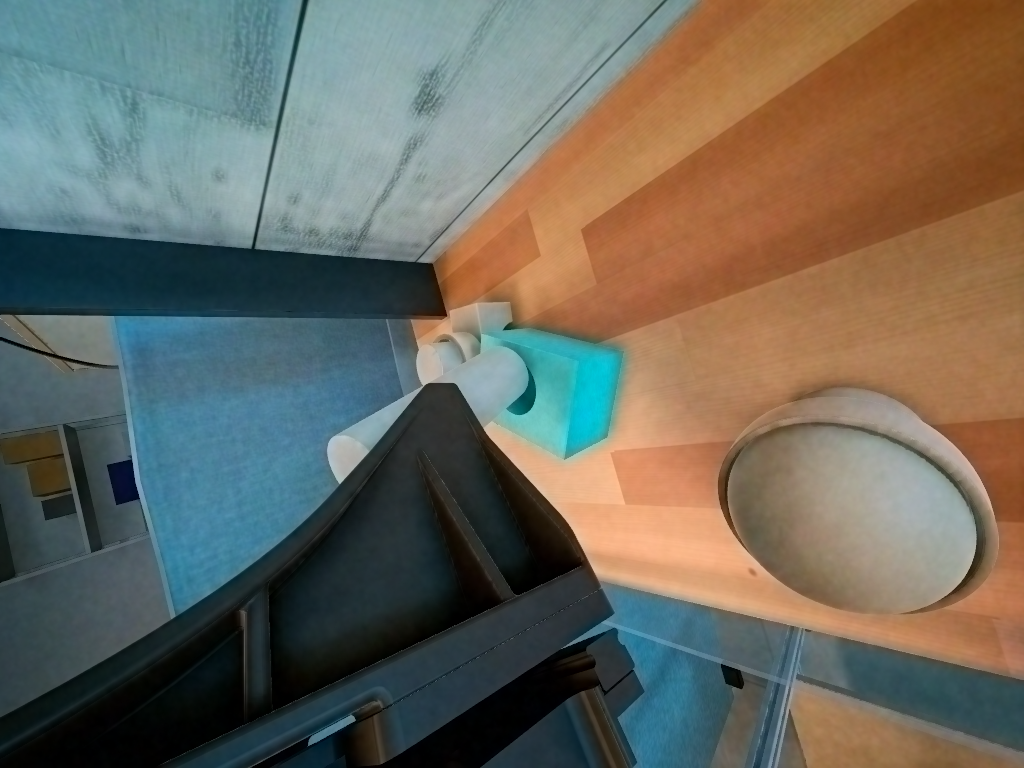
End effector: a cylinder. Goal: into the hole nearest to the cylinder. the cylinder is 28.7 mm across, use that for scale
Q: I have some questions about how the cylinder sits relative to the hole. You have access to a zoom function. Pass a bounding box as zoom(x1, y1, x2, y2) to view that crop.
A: zoom(440, 280, 590, 430)
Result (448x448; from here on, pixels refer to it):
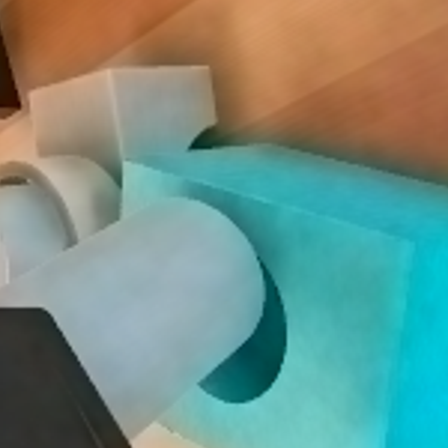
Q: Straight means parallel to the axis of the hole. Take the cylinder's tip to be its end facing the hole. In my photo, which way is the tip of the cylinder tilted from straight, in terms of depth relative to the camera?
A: Away from the camera
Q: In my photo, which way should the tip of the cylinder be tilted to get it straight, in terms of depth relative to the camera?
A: Toward the camera
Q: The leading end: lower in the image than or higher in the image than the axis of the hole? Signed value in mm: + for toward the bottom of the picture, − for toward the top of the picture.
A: -8.5
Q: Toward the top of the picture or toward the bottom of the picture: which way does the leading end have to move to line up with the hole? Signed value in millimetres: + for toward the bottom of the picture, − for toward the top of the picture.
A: 8.5
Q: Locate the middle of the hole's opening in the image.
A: [223, 320]
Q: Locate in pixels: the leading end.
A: [190, 277]
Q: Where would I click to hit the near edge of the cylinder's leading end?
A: [257, 256]
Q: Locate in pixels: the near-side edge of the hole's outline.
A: [284, 308]
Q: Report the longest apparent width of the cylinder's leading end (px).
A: 168
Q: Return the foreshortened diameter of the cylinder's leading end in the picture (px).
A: 132
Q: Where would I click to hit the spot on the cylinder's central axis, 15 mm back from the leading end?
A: [143, 311]
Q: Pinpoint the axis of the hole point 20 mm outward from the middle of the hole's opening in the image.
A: [135, 342]
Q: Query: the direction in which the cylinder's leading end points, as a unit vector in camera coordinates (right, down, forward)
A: [0.48, -0.38, 0.79]
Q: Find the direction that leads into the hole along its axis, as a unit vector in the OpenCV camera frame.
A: [0.71, -0.17, 0.68]
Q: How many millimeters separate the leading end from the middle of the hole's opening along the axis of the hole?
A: 5.1 mm
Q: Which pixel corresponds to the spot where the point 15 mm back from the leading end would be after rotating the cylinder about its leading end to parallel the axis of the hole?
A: [122, 291]
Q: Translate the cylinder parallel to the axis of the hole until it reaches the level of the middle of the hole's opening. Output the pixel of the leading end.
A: [211, 273]
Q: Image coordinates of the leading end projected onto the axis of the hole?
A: [202, 326]
